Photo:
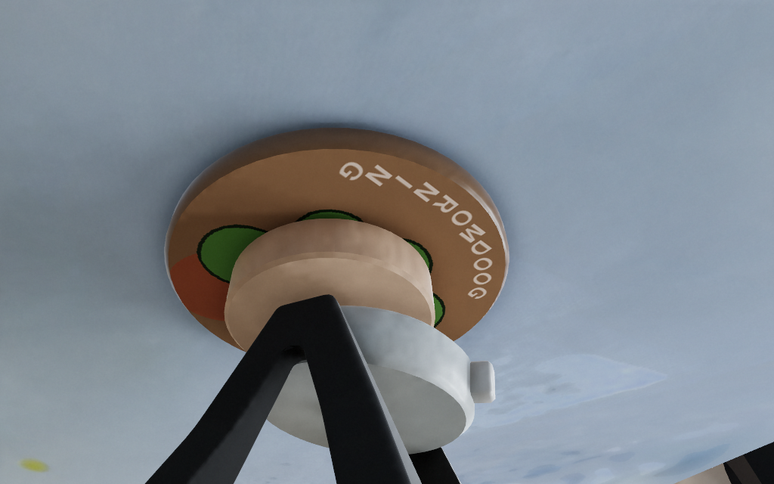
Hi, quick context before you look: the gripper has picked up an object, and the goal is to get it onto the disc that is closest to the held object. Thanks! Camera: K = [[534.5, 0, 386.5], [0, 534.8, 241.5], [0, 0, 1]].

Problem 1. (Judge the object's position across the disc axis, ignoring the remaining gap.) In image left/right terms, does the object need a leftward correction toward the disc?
Yes
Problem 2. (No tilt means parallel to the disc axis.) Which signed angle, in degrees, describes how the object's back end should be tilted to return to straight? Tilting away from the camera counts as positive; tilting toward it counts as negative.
-3°
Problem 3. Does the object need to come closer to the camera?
Yes.
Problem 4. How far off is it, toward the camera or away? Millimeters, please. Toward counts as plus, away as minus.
-3.6 mm
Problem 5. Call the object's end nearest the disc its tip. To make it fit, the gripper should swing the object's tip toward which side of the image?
Left
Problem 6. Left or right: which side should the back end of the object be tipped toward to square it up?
Right
